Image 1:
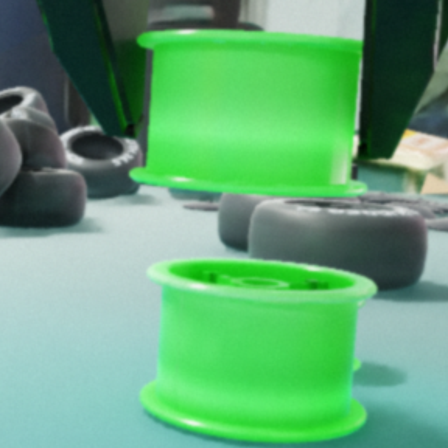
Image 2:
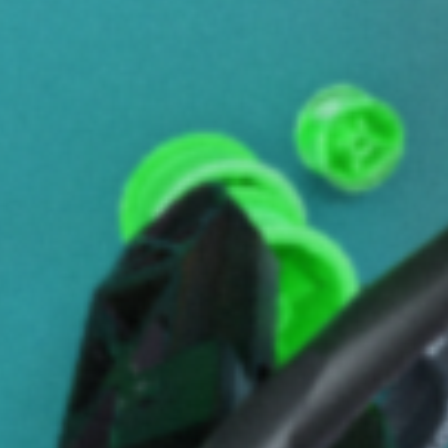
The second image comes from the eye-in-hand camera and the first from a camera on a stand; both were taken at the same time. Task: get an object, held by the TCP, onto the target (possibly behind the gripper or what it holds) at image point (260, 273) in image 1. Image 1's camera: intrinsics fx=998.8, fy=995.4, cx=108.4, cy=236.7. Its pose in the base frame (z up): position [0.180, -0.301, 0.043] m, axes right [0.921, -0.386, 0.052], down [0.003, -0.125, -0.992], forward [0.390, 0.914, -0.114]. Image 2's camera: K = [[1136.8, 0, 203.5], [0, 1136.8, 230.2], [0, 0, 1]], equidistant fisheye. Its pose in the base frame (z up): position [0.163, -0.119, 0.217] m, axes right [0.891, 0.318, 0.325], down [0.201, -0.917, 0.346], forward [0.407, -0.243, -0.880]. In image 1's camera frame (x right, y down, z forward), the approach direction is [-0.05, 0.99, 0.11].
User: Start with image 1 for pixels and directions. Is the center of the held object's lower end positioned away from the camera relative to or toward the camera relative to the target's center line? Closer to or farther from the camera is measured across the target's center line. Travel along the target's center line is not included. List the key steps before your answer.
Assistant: Image 1: leading end at [246, 185], target at [260, 273]
Image 2: leading end at [229, 272], target at [229, 243]
Let g be the gap along the axis, d the offset away from image 1's camera, and s the offset to the right in image 1
s ≈ -2.9 mm
In image 1 it looks 12.7 mm out along the axis: 0.99 g + 0.14 d = 12.7
In image 2 it looks -3.6 mm across the axis (right is positive): 1.0 d - 0.03 s = -3.6
Solving: g = 13.3 mm, d = -3.7 mm
So: Toward
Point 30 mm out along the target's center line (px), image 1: [274, 71]
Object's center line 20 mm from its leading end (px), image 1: [256, 45]
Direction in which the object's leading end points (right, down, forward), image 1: [-0.05, 0.99, 0.13]
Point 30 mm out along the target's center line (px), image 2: [287, 303]
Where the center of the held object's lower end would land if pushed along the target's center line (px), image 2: [206, 246]
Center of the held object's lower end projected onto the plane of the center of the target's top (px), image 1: [240, 276]

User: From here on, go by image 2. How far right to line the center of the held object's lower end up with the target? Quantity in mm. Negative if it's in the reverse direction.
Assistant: 4.7

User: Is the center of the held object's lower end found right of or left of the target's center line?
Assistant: Left
